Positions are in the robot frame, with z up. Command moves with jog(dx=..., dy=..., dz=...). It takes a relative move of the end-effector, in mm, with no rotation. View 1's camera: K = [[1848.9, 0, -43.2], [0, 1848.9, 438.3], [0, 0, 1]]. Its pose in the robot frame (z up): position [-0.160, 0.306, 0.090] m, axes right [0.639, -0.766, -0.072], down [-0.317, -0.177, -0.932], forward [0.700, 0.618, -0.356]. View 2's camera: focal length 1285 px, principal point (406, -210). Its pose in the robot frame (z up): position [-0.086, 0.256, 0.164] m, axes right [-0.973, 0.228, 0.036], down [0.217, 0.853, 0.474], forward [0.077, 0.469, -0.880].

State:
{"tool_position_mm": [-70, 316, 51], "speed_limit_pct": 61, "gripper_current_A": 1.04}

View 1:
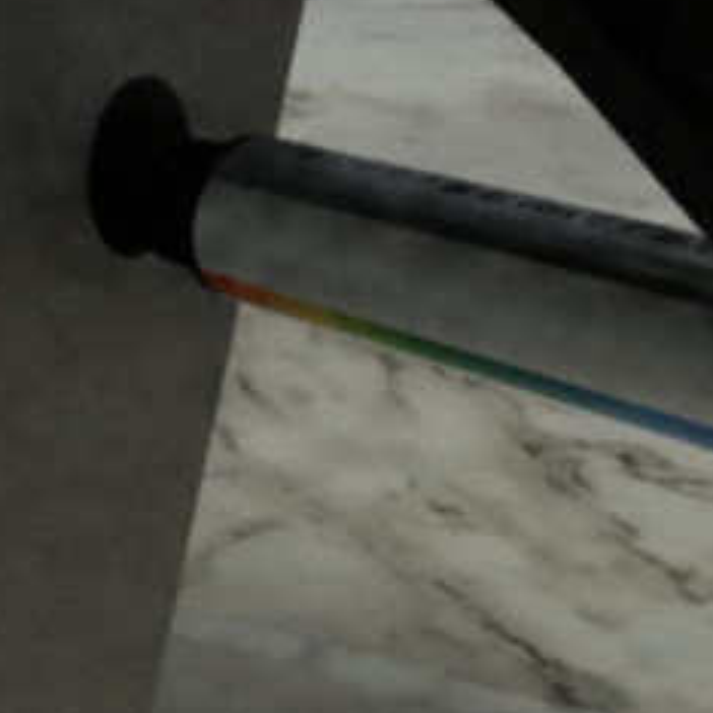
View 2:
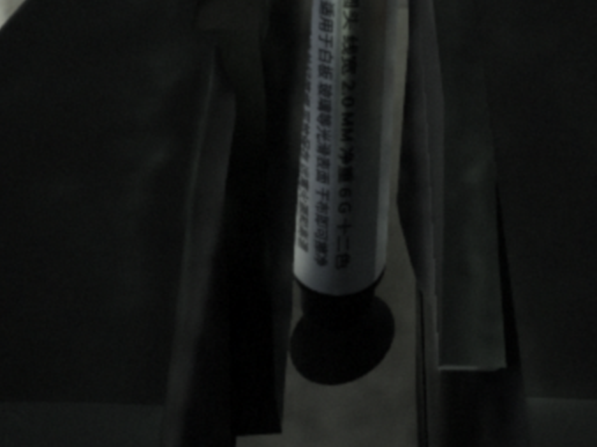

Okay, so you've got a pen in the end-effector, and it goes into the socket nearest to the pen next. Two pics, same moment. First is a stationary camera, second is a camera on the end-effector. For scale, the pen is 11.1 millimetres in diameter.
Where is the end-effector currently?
[-70, 316, 51]

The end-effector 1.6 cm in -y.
jog(dx=0, dy=-16, dz=0)

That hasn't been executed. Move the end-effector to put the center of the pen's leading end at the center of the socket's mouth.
jog(dx=0, dy=3, dz=2)
